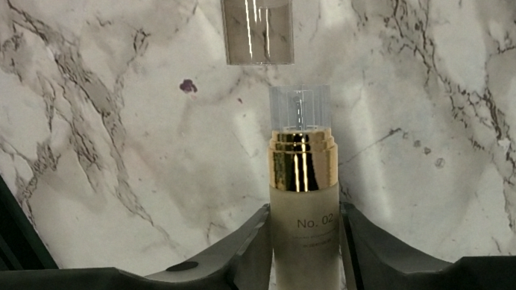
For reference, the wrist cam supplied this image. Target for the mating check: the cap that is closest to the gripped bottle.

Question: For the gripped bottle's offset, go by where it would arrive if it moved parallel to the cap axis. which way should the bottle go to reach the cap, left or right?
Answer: left

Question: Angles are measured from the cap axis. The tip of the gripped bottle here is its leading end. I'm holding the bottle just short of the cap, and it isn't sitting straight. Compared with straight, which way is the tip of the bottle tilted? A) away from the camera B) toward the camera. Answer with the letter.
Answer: A
